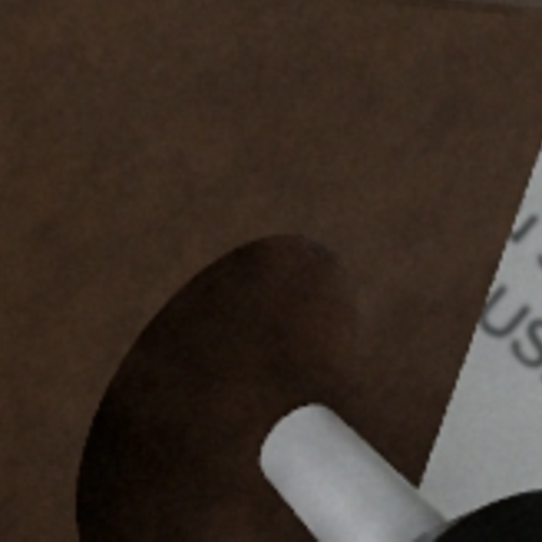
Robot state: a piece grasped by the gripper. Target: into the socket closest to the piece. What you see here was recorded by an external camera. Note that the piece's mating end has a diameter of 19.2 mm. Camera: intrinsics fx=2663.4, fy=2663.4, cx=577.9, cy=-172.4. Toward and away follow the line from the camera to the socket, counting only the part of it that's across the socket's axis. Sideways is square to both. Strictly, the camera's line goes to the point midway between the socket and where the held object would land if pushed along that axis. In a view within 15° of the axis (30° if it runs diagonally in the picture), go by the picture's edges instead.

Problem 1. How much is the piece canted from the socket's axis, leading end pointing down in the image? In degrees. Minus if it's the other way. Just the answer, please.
-11
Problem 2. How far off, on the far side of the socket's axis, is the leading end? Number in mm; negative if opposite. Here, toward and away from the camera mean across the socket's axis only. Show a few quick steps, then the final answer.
Leading end at (295,439), socket at (224,413)
Gap along the axis ≈ 1.1 mm
Pushed straight in, it lands at (282,431)
Its miss has a component of 58.1 px farther from the camera
Scale that way ≈ 9.22 px/mm
Offset = 58.1 / 9.22 = 6.3 mm
So: +6.3
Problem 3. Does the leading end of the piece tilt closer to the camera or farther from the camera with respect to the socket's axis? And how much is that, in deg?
farther, 5°
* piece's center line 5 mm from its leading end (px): (342,489)
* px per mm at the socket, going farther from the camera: 9.5
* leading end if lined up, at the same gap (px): (237,422)
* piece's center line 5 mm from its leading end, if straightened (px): (356,477)
